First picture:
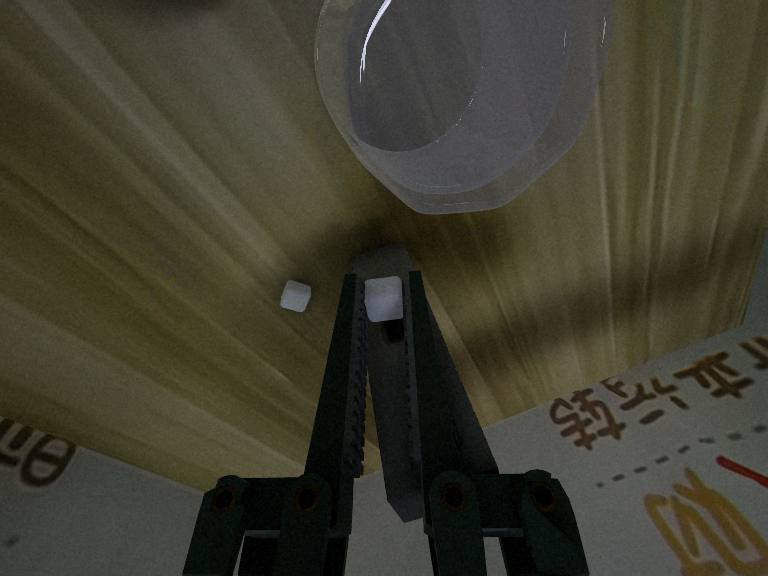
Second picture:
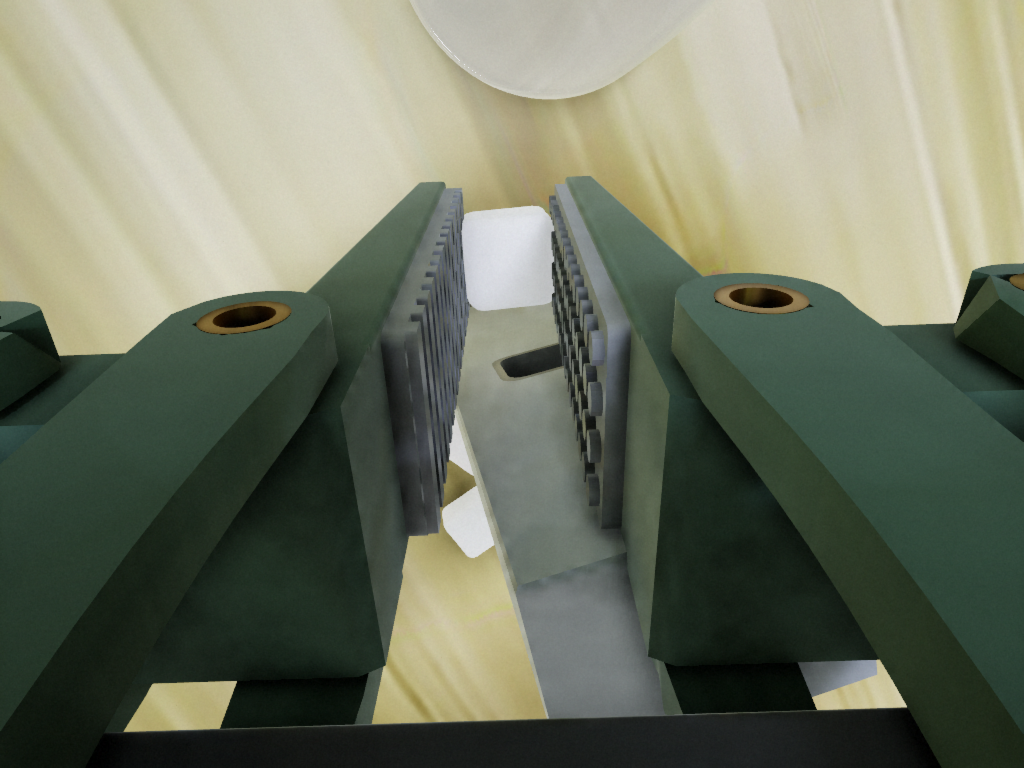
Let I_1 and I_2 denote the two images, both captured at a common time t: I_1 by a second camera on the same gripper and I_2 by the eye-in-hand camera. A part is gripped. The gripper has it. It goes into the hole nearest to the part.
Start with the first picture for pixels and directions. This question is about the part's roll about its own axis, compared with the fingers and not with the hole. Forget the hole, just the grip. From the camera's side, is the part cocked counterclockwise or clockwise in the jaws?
counterclockwise
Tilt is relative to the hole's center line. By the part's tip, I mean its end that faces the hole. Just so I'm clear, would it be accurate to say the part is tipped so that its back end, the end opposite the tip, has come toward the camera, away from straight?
Yes
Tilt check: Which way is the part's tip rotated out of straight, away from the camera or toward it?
The tip is rotated 7° away from the camera.
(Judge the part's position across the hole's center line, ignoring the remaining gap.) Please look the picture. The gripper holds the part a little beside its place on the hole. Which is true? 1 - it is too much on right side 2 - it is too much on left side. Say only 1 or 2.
2
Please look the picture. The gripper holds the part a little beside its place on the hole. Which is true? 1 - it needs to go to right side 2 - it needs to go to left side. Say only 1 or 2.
1
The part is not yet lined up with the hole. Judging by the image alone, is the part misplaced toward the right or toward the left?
Toward the left
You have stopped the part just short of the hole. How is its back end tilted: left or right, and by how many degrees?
Right, 7°
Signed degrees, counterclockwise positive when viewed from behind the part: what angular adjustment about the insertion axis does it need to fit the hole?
+5
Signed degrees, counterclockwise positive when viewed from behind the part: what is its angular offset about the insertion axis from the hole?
-5
